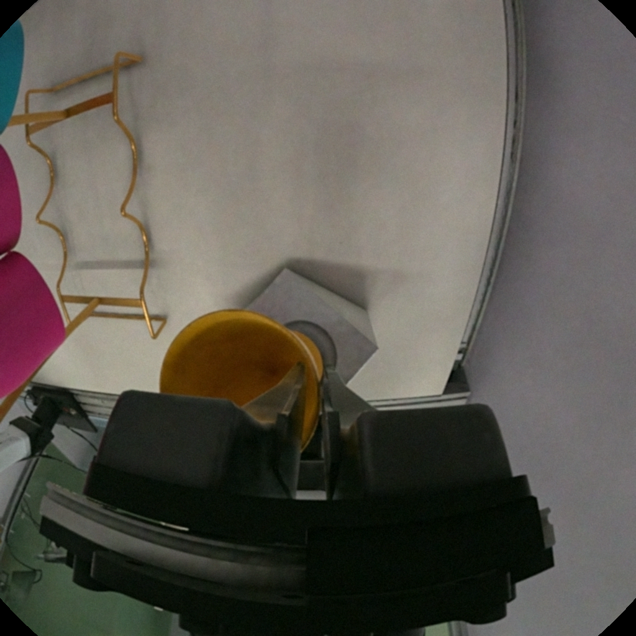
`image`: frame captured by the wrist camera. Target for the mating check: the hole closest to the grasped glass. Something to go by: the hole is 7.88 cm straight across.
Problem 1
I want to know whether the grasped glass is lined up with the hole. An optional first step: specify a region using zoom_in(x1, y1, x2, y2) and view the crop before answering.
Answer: zoom_in(130, 250, 350, 470)
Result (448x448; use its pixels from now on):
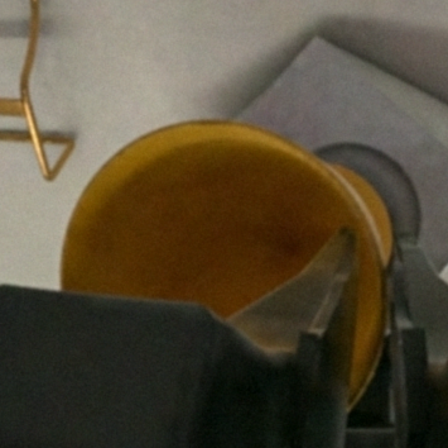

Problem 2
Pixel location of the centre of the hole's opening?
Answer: (345, 217)

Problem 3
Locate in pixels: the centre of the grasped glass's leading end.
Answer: (316, 237)

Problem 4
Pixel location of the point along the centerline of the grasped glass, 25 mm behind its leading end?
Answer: (307, 242)

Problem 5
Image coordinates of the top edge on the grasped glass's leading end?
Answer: (316, 162)

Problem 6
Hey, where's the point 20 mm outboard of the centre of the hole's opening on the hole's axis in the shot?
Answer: (337, 218)

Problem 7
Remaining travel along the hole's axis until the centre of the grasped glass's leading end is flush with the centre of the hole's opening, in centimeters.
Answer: Hard to tell when looking along the axis: about 0.00 to 2.30 cm. A look from the side would help.

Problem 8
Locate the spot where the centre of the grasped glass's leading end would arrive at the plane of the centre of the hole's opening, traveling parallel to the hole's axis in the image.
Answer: (320, 236)

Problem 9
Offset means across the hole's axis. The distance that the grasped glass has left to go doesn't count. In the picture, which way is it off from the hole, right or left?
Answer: left

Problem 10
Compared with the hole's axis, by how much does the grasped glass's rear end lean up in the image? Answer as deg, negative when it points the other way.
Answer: -2

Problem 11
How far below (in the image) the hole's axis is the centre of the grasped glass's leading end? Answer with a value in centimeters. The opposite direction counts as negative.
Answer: +1.02

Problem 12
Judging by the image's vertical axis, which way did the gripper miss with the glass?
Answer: Down

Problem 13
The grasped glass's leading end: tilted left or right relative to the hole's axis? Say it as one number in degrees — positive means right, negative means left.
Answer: -4

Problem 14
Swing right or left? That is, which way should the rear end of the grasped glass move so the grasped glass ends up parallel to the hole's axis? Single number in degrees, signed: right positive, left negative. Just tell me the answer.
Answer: -4
